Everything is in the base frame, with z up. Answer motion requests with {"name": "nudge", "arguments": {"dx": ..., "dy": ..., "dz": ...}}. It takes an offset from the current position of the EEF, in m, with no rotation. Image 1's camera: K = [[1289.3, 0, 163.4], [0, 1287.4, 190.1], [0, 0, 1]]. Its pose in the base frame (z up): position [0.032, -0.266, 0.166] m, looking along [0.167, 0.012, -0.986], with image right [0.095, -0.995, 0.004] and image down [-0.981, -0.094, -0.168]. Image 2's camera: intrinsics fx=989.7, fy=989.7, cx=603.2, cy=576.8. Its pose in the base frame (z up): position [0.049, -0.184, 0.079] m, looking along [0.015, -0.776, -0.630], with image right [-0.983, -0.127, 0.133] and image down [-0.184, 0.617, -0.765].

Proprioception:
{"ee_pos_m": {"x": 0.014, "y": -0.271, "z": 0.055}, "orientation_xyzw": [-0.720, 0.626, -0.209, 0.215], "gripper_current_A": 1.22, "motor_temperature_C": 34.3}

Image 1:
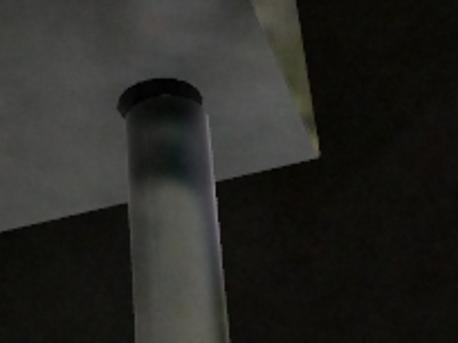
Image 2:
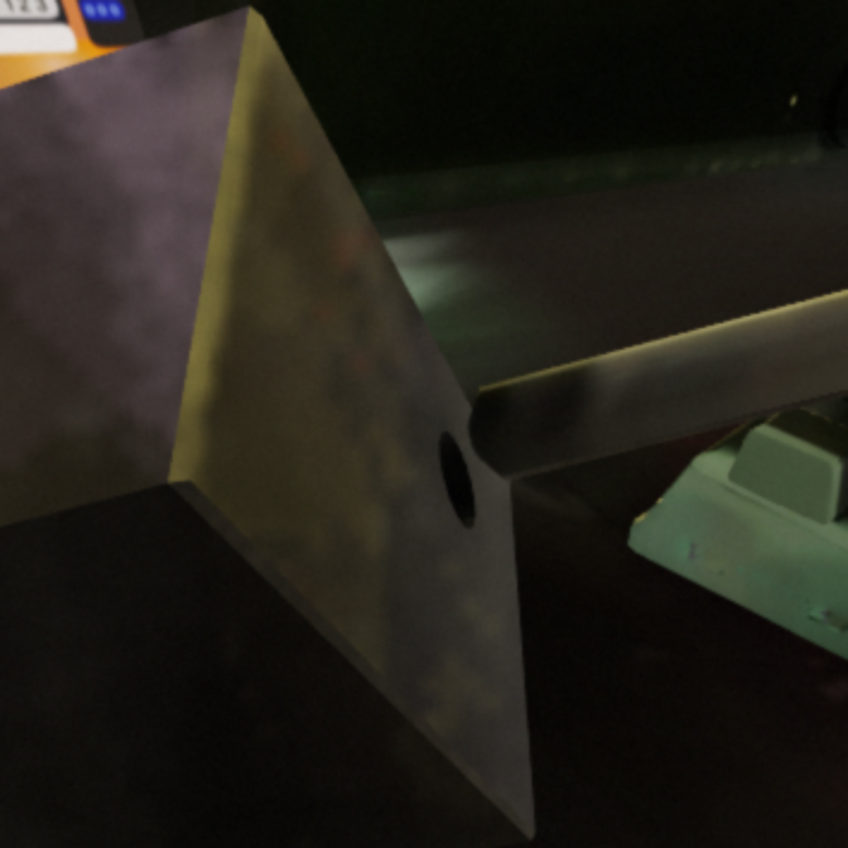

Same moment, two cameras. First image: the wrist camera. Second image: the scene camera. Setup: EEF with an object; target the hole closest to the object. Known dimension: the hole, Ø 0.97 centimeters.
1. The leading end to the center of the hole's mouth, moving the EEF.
{"name": "nudge", "arguments": {"dx": 0.001, "dy": 0.001, "dz": -0.005}}
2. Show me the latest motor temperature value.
34.3 C
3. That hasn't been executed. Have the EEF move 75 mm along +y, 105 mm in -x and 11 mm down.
{"name": "nudge", "arguments": {"dx": -0.105, "dy": 0.075, "dz": -0.011}}
